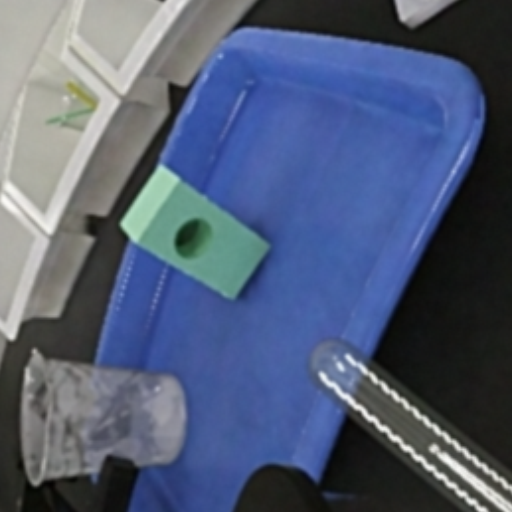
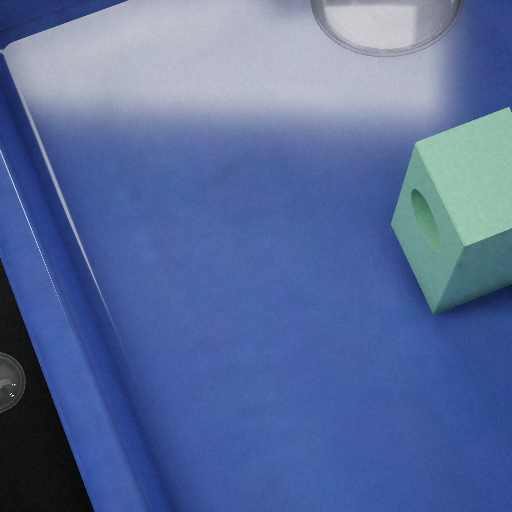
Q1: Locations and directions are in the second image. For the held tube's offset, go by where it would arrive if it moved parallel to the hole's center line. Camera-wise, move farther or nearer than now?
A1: Farther
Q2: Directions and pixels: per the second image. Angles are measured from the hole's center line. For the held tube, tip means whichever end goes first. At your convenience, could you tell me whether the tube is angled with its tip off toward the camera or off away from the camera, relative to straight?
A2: Toward
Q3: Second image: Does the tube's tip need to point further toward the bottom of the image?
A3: Yes
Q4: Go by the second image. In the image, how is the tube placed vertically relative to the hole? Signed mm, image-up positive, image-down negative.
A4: +1.9 mm
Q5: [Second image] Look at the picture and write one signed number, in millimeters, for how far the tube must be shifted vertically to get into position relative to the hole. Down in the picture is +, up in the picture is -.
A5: +1.9 mm
